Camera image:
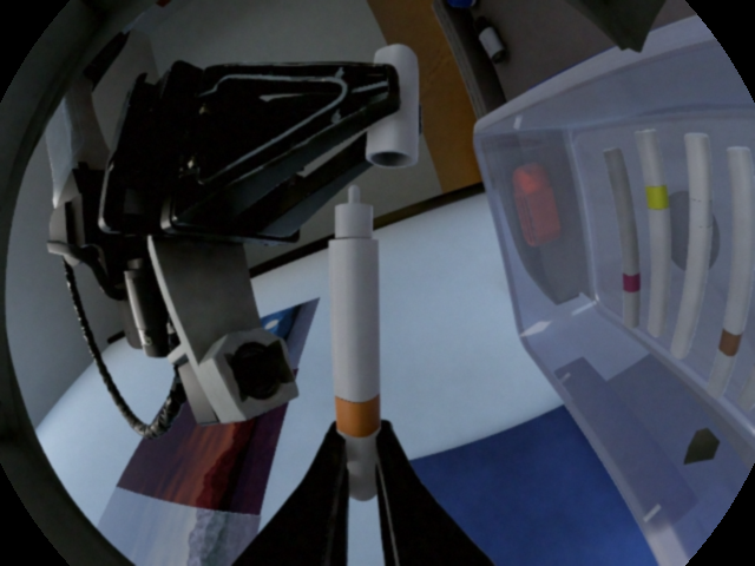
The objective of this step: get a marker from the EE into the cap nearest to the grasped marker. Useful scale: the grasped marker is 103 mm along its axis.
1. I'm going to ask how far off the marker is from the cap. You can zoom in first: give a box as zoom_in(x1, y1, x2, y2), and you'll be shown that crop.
zoom_in(190, 100, 440, 350)
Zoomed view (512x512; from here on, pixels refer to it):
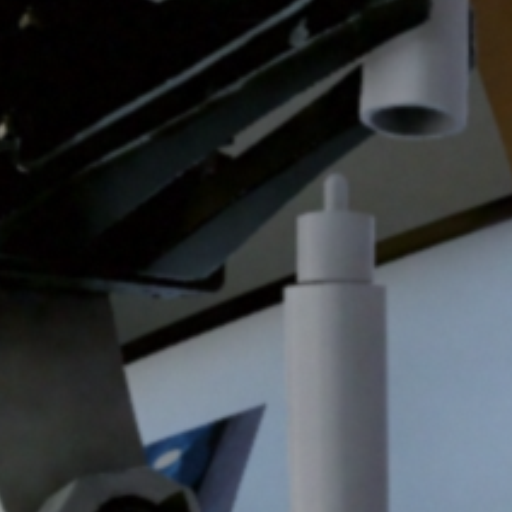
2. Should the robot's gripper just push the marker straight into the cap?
No. Swing the marker's back end 4° left, pivoting on its leading end. Shift the marker 9.8 mm right and 6.7 mm towards the camera. Then guide it straight in.
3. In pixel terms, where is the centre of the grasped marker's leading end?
[335, 174]
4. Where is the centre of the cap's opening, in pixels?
[413, 121]
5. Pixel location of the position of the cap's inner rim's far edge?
[409, 136]
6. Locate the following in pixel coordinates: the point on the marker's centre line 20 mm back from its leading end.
[336, 319]
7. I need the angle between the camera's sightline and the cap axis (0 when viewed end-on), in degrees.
69°
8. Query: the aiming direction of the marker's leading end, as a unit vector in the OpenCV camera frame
[-0.01, -1.00, -0.08]
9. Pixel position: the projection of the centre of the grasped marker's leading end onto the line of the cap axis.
[411, 164]
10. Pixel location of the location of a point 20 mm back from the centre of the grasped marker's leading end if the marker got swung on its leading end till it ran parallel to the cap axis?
[326, 318]
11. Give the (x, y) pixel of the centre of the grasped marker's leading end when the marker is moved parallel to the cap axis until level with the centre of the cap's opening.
[338, 134]
